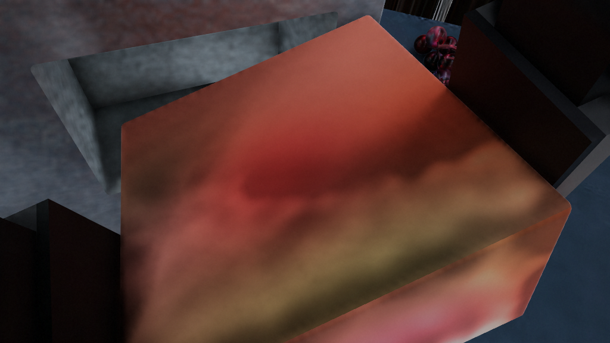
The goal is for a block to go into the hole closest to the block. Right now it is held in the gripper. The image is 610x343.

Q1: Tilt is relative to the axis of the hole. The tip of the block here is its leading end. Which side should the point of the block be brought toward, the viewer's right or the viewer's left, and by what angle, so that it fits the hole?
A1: The viewer's left, 4°
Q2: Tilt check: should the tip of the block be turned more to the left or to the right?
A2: left
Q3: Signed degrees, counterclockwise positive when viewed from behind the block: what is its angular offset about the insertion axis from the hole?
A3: +17
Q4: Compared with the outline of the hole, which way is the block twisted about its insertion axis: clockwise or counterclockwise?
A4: It's twisted counterclockwise.
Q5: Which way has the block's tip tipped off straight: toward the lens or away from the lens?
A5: Away from the lens, by 11°.
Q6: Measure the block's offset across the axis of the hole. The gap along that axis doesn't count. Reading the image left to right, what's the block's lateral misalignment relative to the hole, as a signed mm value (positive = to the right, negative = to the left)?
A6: +10.8 mm
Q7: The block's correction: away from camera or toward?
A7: Toward the camera.
